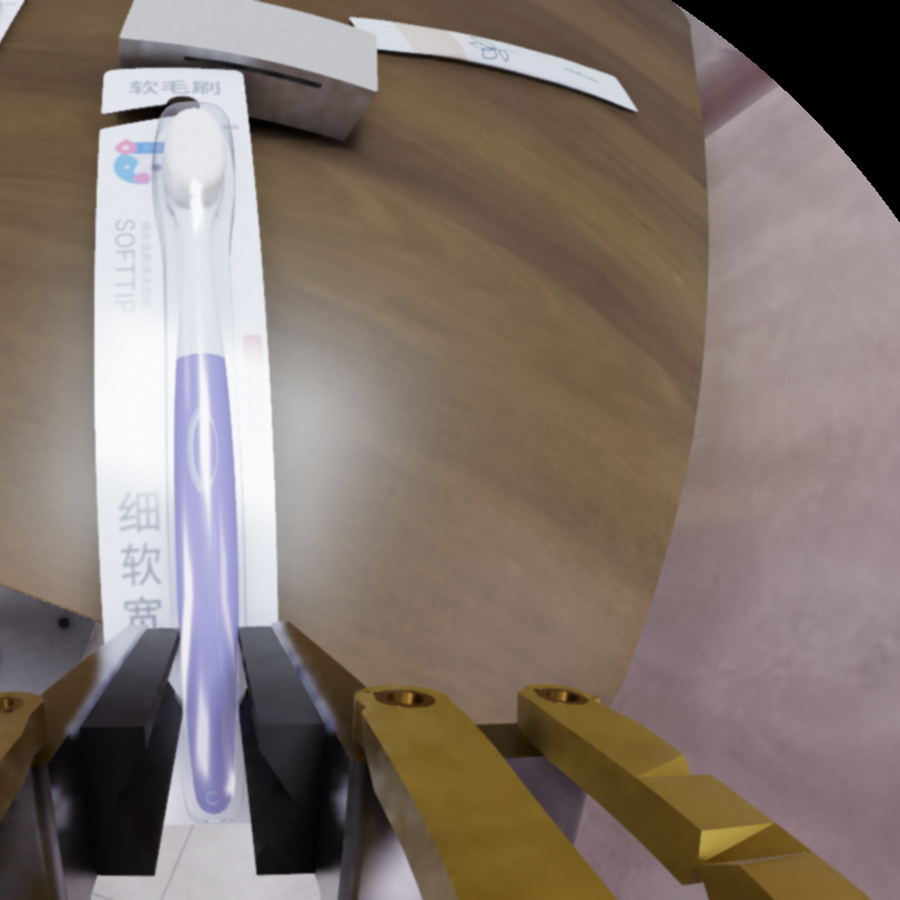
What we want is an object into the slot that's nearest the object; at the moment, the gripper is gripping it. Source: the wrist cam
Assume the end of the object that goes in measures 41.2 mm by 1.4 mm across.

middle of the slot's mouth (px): (253, 69)
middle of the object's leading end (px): (173, 68)
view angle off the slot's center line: 39°
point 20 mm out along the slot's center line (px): (247, 106)
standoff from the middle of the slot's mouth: 3.7 mm
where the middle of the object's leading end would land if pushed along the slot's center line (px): (175, 62)
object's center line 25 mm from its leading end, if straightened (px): (160, 115)

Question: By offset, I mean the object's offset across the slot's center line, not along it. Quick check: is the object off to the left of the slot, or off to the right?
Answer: It's off to the left.

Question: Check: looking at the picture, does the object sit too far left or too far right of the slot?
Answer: Too far left

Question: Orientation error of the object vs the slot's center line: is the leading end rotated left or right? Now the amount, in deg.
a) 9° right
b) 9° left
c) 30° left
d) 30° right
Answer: b

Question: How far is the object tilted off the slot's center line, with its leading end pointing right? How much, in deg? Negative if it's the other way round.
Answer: -9

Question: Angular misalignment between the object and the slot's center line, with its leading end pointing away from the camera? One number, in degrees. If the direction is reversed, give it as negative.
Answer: -1

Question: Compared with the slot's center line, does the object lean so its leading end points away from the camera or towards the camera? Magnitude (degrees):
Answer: 1° towards

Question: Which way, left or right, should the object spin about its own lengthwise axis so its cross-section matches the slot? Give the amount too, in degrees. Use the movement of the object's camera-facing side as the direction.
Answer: 4° right

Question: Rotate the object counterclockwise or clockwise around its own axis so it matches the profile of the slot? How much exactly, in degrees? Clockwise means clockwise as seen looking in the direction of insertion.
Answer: 4° clockwise

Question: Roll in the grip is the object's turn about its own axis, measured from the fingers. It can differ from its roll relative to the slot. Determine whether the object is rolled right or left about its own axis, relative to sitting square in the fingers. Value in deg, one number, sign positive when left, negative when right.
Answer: -6

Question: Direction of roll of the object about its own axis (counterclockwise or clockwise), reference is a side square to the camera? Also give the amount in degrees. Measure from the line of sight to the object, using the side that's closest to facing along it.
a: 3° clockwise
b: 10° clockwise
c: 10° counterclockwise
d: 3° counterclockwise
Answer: a
